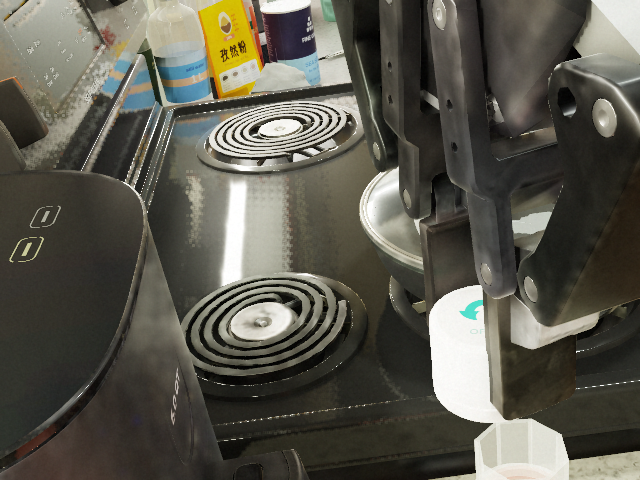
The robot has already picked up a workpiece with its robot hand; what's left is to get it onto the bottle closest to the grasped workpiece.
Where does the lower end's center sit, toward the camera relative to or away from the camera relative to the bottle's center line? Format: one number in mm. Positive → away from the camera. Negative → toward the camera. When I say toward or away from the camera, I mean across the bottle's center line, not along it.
9.8
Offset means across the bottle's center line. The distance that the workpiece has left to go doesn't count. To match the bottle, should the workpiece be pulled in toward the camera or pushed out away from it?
Pulled in
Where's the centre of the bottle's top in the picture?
(520, 449)
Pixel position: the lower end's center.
(489, 383)
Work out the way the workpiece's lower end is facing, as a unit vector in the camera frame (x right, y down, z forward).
[0.14, 0.86, 0.50]
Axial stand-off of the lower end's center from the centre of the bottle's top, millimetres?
14.4 mm
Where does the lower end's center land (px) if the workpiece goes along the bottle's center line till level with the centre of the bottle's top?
(490, 423)
